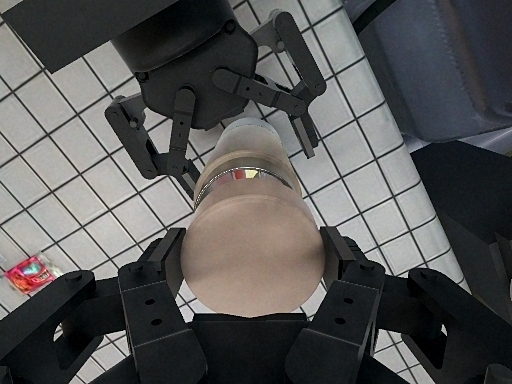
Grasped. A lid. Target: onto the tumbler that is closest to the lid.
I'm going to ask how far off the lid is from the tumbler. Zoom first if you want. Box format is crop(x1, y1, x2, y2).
crop(150, 140, 380, 370)
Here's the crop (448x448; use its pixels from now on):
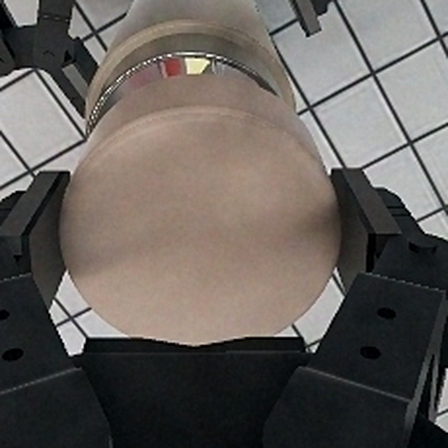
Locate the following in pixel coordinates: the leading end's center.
(201, 189)
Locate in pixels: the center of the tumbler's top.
(189, 152)
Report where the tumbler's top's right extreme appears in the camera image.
(295, 154)
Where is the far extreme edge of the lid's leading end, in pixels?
(199, 291)
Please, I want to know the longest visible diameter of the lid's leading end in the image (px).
244
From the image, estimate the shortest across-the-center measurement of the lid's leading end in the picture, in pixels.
218
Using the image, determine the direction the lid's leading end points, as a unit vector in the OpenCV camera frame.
[0.00, -0.34, 0.94]
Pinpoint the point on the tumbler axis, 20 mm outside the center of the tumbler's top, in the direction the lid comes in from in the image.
(188, 187)
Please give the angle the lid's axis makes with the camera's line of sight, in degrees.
28
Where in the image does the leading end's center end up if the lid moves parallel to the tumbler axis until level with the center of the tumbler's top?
(201, 175)
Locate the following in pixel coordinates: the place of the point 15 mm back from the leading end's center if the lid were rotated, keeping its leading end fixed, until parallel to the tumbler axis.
(201, 218)
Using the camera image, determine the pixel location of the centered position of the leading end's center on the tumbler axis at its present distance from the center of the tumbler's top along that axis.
(189, 165)
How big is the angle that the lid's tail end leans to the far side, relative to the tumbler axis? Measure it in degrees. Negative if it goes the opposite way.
0
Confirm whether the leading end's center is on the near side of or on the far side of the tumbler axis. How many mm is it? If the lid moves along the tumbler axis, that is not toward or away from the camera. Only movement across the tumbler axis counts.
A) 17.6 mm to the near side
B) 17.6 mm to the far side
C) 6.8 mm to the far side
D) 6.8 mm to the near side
C
